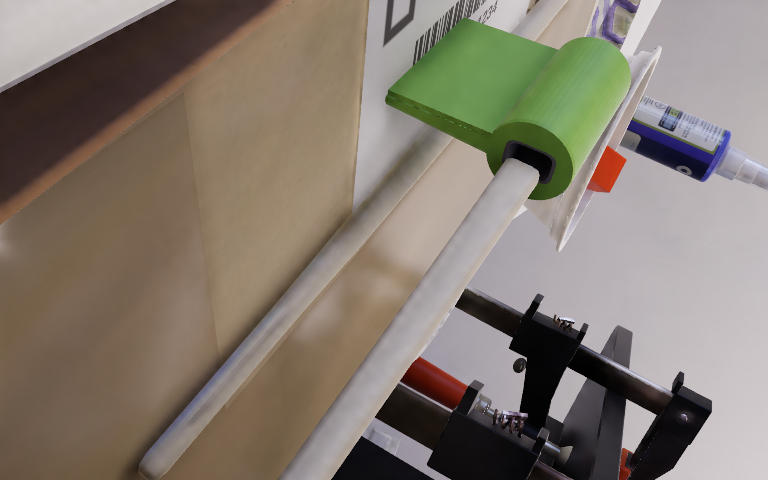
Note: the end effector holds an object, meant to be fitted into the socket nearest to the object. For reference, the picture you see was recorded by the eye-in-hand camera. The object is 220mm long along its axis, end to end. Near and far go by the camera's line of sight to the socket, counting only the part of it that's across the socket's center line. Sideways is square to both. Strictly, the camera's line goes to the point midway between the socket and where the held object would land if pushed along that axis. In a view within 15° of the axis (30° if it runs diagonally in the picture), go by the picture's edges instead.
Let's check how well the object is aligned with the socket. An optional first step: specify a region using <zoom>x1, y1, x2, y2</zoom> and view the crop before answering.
<zoom>450, 80, 660, 290</zoom>
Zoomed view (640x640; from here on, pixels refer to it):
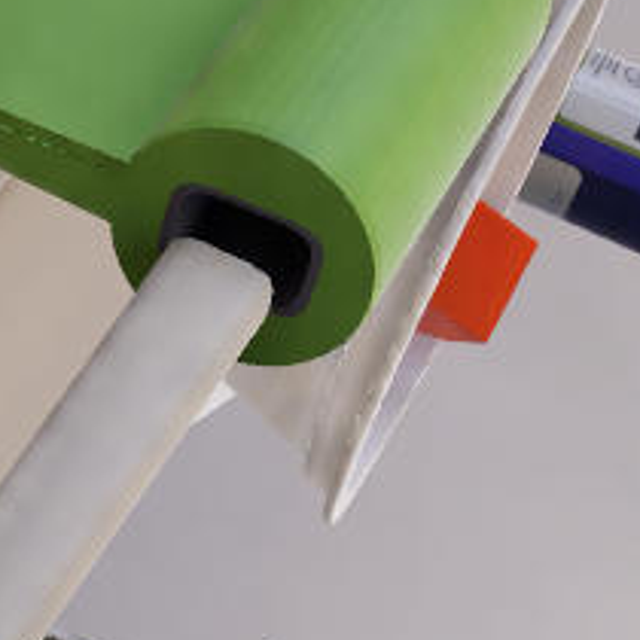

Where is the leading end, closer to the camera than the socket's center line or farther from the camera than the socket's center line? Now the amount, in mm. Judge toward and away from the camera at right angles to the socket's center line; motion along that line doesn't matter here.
Farther, 0.2 mm

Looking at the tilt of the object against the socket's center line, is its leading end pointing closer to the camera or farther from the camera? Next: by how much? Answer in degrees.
Closer, 12 deg

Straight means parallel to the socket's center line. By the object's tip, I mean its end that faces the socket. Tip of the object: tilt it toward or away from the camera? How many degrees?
Away, 12°

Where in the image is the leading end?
(222, 273)

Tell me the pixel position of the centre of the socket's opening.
(238, 250)

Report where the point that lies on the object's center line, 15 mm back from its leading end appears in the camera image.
(69, 494)

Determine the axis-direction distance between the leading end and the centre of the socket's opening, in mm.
1.9 mm

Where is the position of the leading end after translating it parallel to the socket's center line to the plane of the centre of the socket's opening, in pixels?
(237, 252)
